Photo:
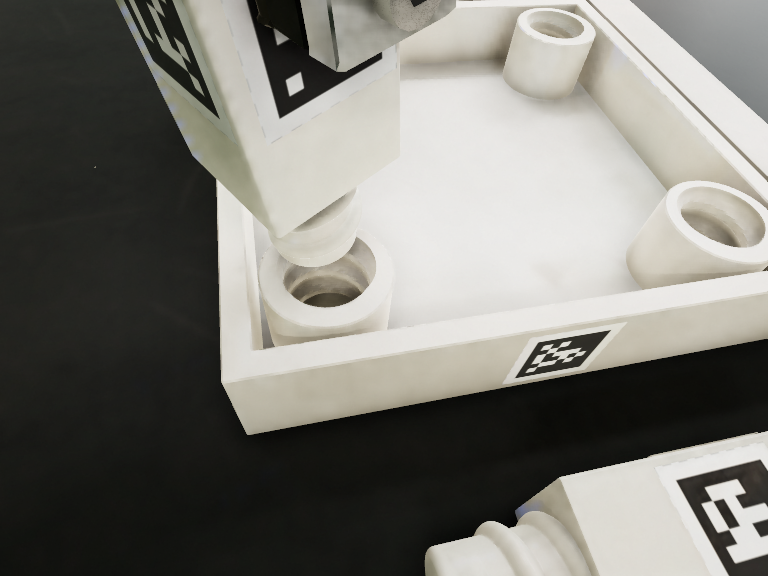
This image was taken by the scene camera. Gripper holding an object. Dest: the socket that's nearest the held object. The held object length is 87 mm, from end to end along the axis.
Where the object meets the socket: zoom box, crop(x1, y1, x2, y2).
crop(80, 20, 490, 430)
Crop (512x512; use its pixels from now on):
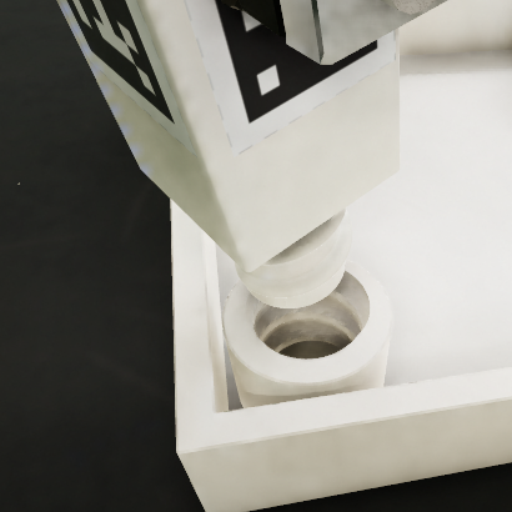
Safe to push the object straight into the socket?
Not yet. Swing the object's top 6 degrees to the right and 4 degrees further from the camera, pivoting on its leading end. Move the object 2.3 mm to the right and 7.6 mm nearer to the camera. Then guide it straight in.
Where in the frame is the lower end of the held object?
(294, 269)
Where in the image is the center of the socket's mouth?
(309, 307)
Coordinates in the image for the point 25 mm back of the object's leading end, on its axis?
(270, 172)
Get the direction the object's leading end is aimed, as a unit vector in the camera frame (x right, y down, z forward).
[0.04, 0.52, 0.85]
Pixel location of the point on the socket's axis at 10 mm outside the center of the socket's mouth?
(307, 272)
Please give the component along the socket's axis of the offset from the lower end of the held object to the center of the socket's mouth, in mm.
2.7
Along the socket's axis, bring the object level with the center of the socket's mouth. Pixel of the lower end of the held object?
(295, 278)
